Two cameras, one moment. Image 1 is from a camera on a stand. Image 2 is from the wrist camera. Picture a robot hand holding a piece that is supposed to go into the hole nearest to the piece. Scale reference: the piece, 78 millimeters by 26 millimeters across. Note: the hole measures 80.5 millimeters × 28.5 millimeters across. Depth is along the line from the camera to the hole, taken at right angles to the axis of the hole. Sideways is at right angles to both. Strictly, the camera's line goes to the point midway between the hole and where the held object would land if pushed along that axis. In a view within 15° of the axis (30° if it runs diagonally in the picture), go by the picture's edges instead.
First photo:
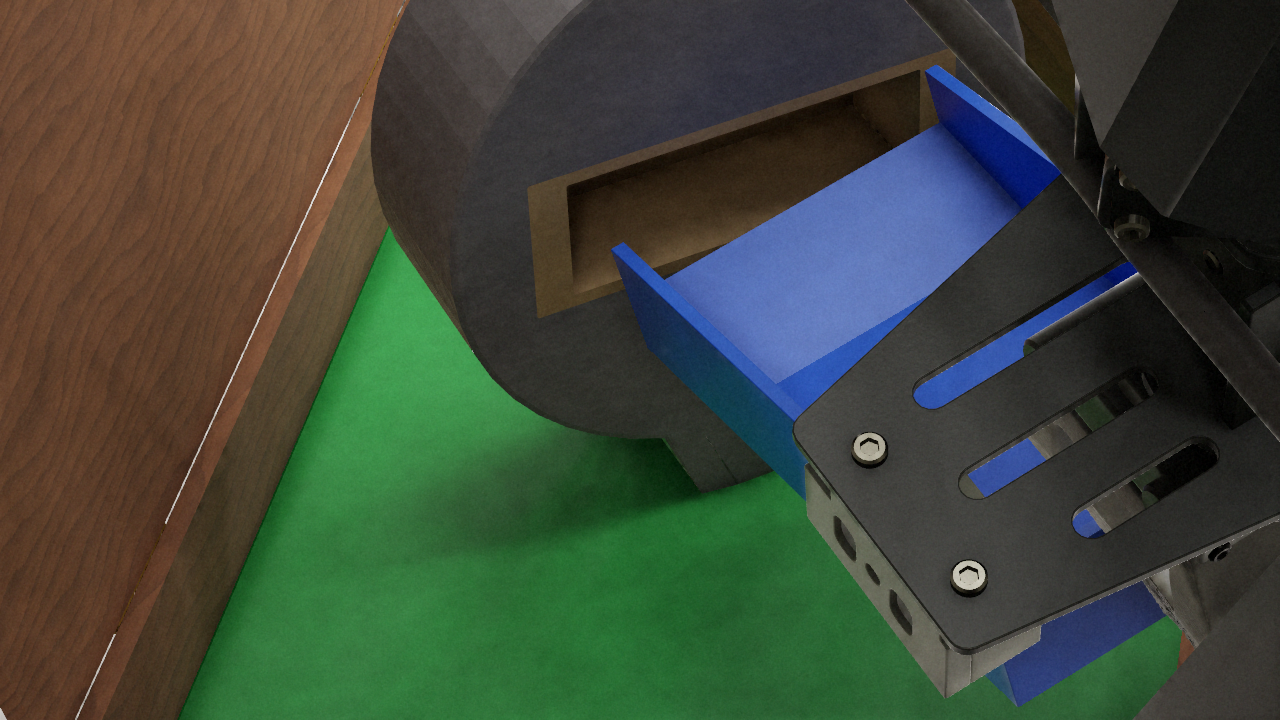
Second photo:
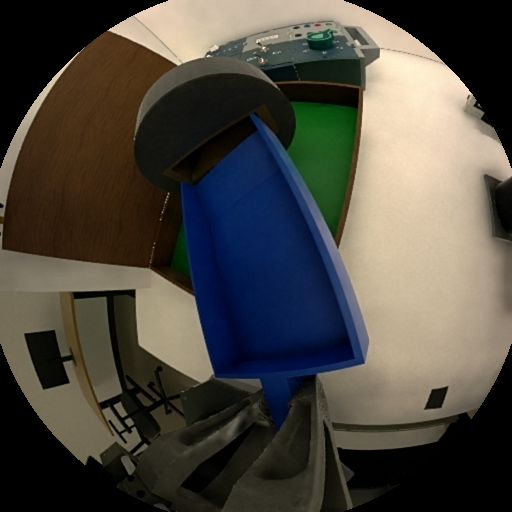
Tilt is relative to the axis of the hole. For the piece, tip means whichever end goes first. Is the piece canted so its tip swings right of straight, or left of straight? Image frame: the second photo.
Right
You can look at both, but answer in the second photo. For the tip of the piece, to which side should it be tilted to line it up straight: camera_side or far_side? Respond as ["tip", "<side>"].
["tip", "camera_side"]
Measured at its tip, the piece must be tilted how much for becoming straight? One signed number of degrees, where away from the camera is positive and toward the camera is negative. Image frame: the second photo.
-9°
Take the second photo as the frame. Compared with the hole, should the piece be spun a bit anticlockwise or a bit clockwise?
clockwise
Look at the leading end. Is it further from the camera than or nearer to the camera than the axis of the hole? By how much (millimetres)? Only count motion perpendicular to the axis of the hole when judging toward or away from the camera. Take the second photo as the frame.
Nearer, 3.3 mm
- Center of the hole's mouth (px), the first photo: (747, 181)
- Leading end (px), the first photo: (791, 205)
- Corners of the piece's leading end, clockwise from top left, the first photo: (609, 248), (936, 63), (965, 164), (647, 347)
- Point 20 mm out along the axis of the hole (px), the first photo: (793, 236)
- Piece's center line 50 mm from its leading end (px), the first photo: (918, 312)
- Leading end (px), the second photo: (224, 157)
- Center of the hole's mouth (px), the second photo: (218, 149)
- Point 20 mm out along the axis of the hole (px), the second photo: (224, 166)
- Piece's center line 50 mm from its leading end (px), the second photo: (239, 208)
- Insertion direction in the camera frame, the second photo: [-0.31, -0.93, 0.17]
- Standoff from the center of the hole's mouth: 13.8 mm
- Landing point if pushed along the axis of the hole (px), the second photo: (220, 145)
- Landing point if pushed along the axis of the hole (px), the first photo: (760, 168)
